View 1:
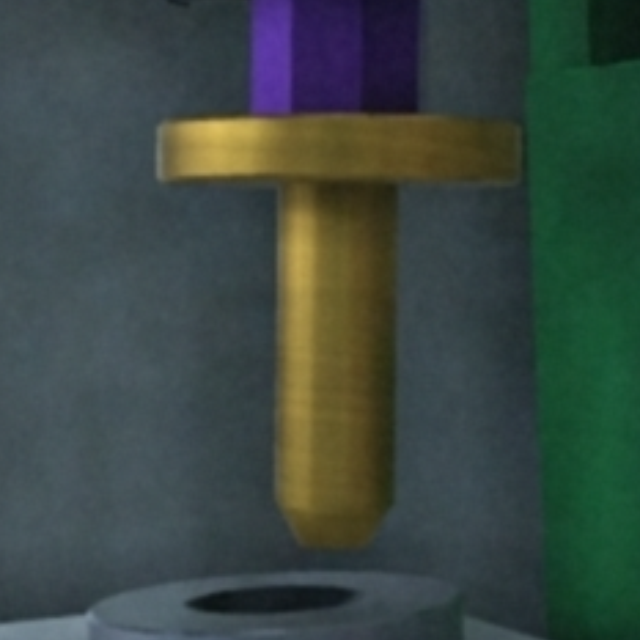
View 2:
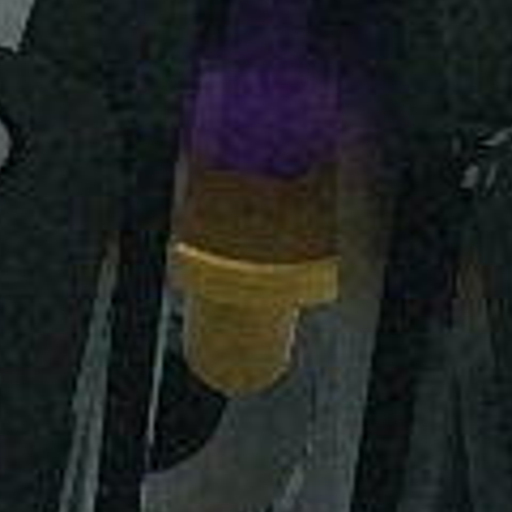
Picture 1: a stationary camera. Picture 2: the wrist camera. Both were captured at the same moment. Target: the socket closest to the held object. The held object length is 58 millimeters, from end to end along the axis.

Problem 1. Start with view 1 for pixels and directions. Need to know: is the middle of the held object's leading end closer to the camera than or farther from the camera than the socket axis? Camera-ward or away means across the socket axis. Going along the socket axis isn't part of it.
closer
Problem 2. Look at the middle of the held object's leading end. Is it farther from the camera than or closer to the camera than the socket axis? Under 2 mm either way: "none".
closer
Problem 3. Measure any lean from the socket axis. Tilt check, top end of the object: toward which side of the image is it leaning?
Right
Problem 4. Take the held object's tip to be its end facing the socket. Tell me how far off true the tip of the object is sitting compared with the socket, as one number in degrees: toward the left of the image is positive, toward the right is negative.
4°
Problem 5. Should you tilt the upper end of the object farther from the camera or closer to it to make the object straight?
closer
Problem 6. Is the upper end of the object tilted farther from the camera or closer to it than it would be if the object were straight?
farther
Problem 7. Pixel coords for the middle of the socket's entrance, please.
(273,599)
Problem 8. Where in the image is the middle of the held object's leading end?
(334,544)
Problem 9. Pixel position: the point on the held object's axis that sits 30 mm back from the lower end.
(339,92)
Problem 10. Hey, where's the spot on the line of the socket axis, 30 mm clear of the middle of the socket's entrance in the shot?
(250,162)
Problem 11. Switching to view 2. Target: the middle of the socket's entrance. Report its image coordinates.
(143,387)
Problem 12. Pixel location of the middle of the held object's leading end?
(234,366)
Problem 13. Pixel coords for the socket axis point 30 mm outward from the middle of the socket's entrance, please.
(152,141)
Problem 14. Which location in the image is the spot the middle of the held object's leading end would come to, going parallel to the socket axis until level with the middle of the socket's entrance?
(231,396)
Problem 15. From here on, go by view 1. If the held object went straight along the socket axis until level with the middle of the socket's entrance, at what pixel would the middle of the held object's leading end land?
(337,607)
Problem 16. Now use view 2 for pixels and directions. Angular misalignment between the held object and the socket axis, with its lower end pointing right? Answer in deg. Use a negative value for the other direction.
-1
